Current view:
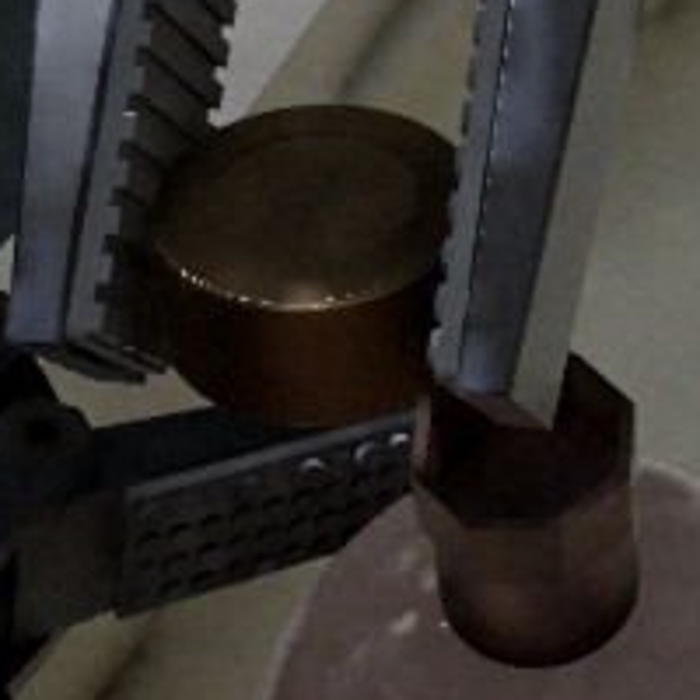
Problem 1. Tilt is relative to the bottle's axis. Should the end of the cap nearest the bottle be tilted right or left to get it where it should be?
right

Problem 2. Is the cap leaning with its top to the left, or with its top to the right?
Top to the right

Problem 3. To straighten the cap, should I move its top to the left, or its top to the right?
Top to the left

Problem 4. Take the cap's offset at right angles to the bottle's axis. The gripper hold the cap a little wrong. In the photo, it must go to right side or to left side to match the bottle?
Right side

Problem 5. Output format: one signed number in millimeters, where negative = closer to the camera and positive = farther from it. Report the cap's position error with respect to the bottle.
-2

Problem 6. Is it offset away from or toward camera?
Toward

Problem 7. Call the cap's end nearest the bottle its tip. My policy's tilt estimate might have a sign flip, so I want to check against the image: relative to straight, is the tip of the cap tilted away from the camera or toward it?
The tip is tilted toward the camera.

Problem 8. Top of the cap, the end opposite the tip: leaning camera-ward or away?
Away

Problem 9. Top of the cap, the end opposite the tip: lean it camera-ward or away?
Camera-ward
